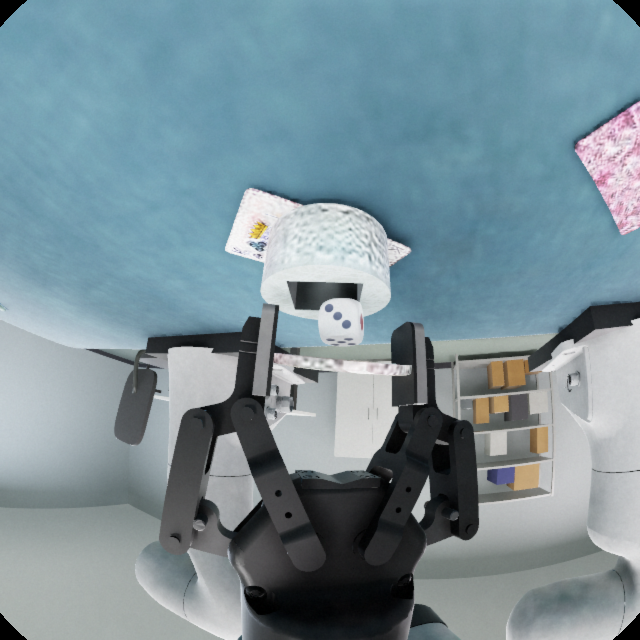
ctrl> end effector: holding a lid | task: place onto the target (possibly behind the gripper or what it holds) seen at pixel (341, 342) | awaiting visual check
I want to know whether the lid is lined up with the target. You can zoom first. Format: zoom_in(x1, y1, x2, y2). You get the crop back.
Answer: zoom_in(240, 240, 440, 440)
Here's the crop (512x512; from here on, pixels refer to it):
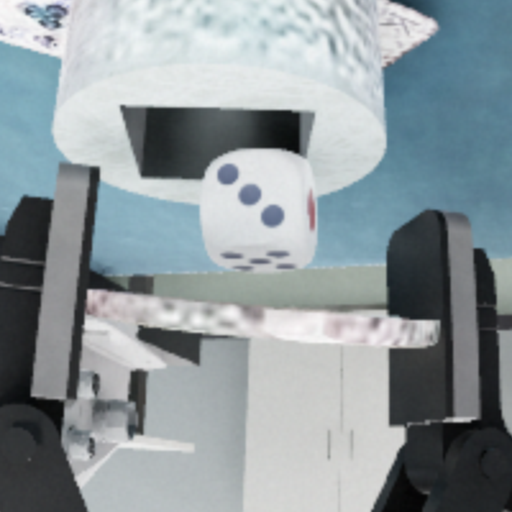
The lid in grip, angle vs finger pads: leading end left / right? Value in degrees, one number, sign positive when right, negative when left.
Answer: 0
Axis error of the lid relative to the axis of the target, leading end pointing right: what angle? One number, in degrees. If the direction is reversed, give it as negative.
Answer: 4
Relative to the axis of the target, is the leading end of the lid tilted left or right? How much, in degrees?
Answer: 4° right
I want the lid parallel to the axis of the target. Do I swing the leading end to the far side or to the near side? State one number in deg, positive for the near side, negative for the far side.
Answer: -13
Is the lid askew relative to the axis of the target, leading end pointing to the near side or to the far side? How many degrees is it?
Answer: 13° to the near side
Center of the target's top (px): [259, 261]
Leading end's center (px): [260, 306]
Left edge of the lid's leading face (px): [85, 288]
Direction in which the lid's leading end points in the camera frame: [0.10, -0.99, 0.12]
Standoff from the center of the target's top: 8 mm
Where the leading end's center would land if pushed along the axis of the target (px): [261, 262]
